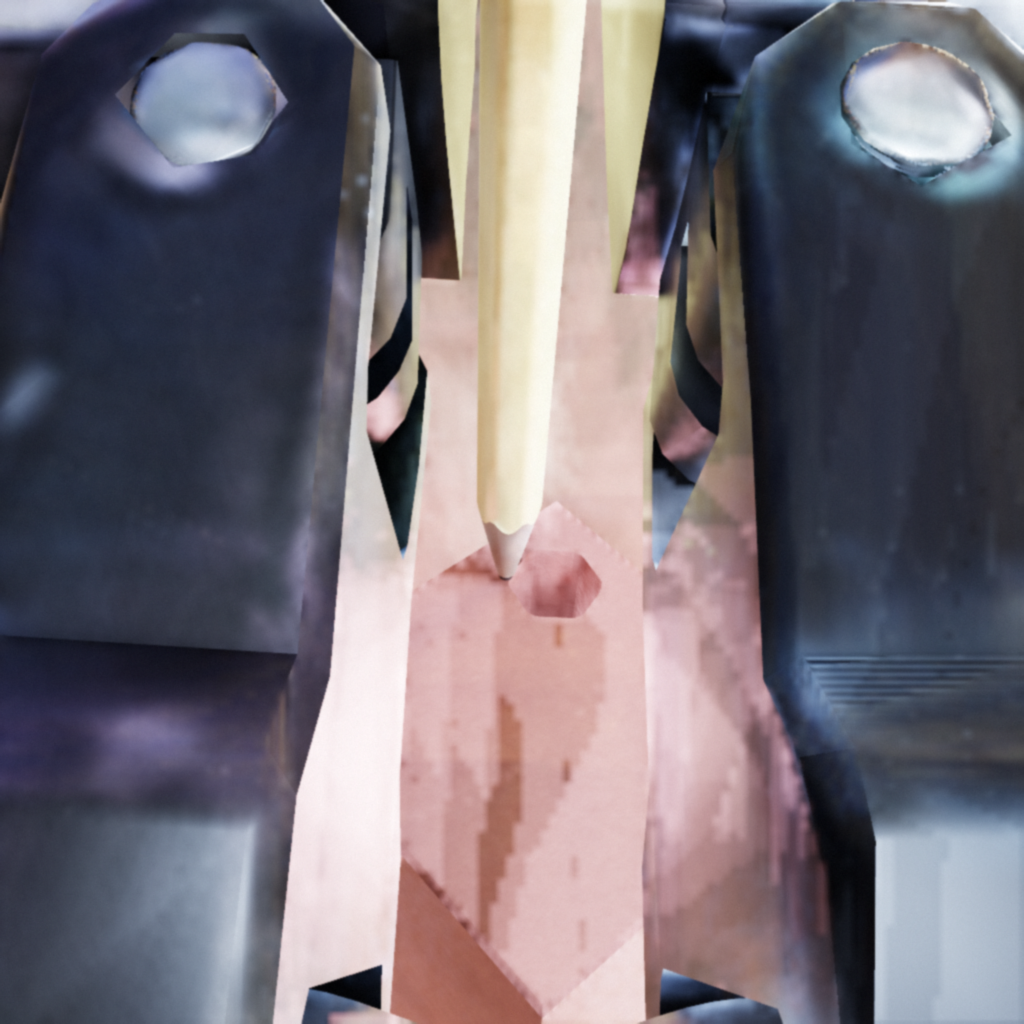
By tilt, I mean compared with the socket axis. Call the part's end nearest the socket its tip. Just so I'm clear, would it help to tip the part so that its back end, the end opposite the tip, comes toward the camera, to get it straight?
No

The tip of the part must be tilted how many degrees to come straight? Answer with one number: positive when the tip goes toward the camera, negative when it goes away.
+9°

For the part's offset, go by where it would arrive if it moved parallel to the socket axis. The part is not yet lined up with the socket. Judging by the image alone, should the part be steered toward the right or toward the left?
Toward the right

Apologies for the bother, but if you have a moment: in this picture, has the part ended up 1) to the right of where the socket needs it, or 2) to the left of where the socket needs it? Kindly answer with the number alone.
2
